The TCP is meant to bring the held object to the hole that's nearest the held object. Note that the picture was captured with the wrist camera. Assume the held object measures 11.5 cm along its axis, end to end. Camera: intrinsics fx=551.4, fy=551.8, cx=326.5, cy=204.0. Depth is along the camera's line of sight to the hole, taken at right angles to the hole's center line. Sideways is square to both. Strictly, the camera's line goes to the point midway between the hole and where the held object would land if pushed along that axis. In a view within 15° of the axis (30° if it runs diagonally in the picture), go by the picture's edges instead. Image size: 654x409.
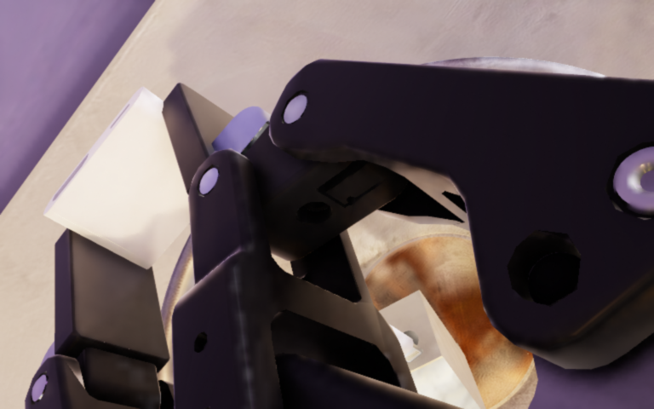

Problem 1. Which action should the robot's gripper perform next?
Swing the held object's rear end 15° to the right and 3° further from the camera, pivoting on its leading end. Move the held object 1.7 mm to the left and 9.2 mm further from the camera. Then slide it straight in.
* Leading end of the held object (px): (416, 356)
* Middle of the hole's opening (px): (401, 345)
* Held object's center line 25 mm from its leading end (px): (364, 324)
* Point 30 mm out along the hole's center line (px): (356, 286)
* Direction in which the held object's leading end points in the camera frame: [0.70, 0.52, 0.49]
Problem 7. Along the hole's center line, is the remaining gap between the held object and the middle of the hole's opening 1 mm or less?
Yes
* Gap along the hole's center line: 0.6 mm
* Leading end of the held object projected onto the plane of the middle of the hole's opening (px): (417, 357)
